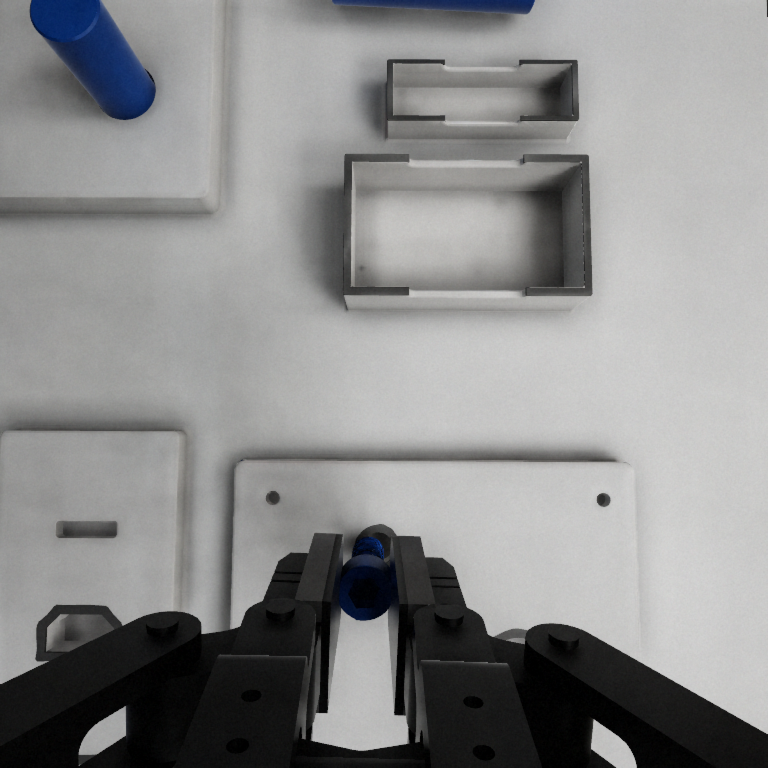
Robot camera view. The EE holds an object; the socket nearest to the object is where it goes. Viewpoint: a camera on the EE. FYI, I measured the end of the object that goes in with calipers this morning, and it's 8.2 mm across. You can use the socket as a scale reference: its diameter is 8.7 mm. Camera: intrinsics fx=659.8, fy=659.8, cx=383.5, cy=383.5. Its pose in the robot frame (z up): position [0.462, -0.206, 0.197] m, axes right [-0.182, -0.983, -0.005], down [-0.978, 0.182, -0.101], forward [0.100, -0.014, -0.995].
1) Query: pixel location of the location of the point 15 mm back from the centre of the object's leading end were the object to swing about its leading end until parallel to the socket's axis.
(366, 560)
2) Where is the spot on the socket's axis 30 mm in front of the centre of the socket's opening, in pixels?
(375, 568)
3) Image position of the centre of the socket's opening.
(377, 548)
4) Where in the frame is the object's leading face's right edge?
(383, 551)
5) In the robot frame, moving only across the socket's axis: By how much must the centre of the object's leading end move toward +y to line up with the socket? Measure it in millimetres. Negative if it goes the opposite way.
-3
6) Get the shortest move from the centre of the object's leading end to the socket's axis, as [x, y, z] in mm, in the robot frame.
[-0.3, -2.5, 0.0]
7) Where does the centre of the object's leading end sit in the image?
(368, 551)
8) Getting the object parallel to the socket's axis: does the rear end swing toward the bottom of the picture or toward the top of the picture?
up
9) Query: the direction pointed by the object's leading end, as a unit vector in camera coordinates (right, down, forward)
[0.00, -0.09, 1.00]
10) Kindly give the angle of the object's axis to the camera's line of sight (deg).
19
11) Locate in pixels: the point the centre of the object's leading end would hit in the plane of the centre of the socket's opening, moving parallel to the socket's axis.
(368, 549)
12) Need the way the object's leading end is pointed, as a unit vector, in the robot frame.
[0.18, -0.03, -0.98]
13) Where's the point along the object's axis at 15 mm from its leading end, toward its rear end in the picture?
(366, 572)
